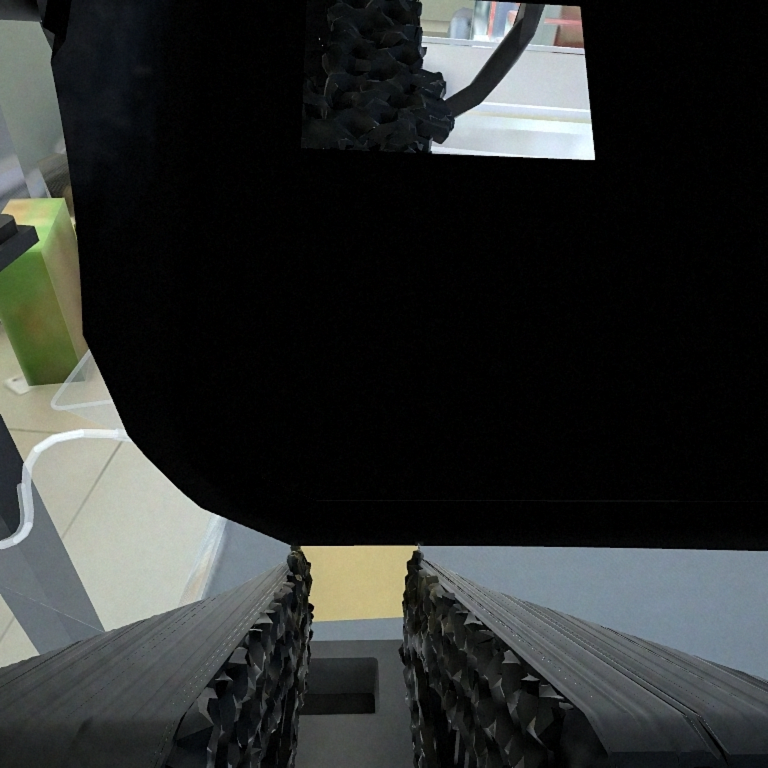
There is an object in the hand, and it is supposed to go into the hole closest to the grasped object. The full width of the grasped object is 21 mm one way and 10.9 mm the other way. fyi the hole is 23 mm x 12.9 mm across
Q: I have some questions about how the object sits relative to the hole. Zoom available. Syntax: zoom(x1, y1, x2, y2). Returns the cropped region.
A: zoom(200, 488, 480, 768)
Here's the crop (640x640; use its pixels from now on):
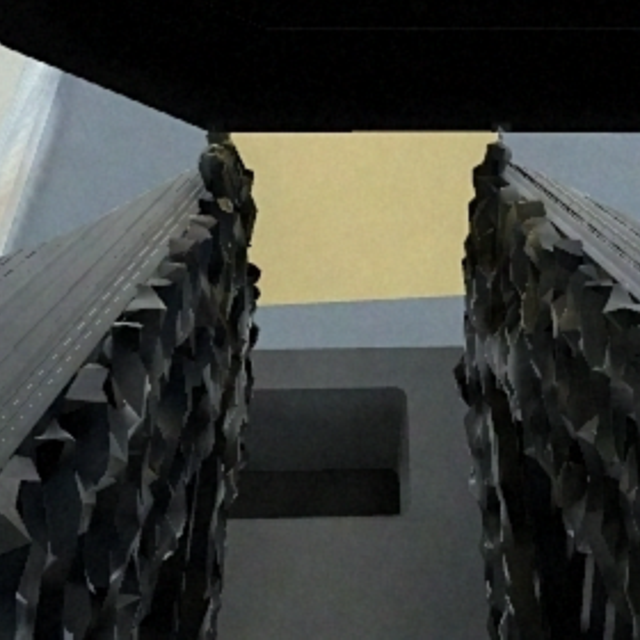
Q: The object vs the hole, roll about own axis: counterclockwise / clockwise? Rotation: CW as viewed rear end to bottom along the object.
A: counterclockwise
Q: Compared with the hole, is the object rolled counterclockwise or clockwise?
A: counterclockwise
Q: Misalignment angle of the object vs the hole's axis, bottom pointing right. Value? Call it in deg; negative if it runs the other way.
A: 0
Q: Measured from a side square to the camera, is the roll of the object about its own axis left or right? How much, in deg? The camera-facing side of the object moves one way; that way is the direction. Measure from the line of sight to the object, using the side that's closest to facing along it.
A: 5° right
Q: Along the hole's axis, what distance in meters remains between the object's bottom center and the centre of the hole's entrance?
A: 0.035 m
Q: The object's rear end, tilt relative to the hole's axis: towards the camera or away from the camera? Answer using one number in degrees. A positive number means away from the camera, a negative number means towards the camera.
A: 7
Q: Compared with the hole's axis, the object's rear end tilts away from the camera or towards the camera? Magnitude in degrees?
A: 7° away
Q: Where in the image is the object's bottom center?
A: (355,251)
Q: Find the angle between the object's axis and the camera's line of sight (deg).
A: 38
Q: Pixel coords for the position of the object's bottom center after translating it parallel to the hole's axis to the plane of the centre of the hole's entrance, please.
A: (348,436)
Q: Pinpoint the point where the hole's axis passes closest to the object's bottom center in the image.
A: (295,266)
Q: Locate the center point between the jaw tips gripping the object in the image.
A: (357,228)
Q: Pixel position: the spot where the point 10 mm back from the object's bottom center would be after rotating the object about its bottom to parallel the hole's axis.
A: (358,184)
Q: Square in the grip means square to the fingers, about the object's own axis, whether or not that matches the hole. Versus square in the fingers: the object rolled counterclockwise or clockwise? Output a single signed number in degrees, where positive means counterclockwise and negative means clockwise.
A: 3
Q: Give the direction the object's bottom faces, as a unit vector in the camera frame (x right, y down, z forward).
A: [-0.05, 0.86, 0.51]
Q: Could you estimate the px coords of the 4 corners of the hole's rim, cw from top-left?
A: (191,390), (406,386), (411,515), (178,521)
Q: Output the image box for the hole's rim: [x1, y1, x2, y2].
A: [178, 386, 411, 521]
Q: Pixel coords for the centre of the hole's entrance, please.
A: (297,450)
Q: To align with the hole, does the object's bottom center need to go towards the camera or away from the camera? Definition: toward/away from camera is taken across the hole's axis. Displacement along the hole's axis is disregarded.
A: towards
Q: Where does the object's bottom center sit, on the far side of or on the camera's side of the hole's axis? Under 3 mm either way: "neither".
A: neither
